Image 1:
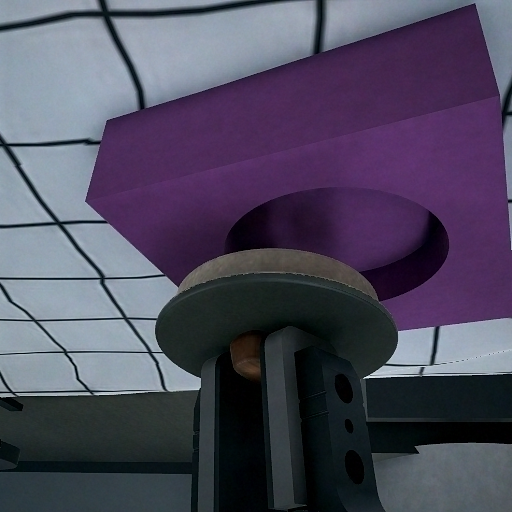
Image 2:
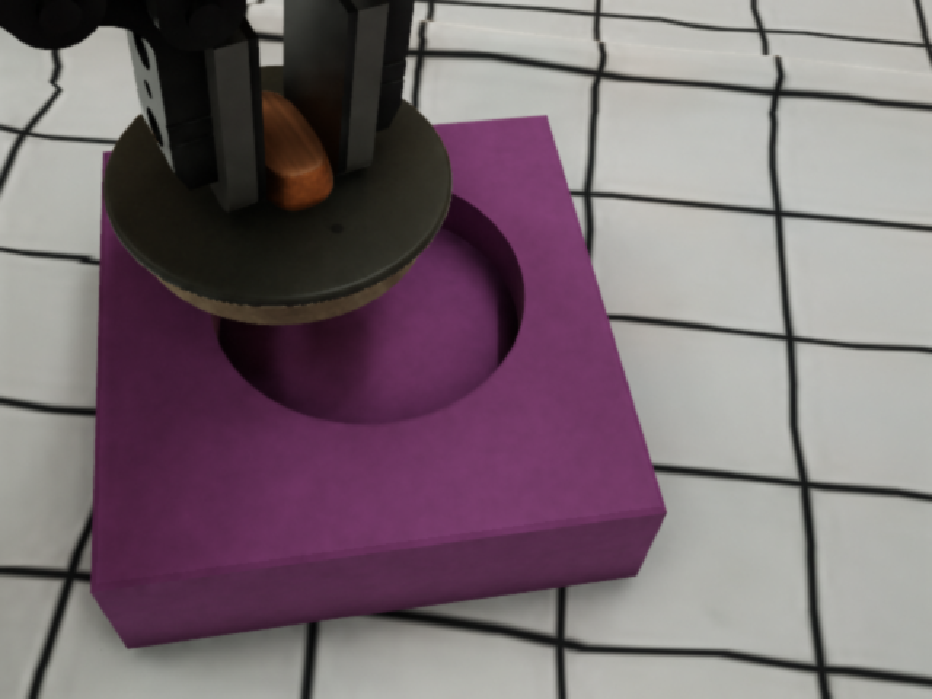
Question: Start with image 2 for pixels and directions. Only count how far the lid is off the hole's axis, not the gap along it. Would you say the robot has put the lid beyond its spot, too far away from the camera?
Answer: Yes

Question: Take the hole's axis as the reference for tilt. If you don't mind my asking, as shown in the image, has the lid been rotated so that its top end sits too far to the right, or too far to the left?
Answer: Its top end sits 1.7° too far to the right.

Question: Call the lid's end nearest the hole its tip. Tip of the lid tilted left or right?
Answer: Left

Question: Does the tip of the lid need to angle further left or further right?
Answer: Further right

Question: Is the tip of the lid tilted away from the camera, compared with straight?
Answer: No

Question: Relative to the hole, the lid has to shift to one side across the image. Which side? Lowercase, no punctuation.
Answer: right

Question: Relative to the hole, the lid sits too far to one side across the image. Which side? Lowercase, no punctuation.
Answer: left
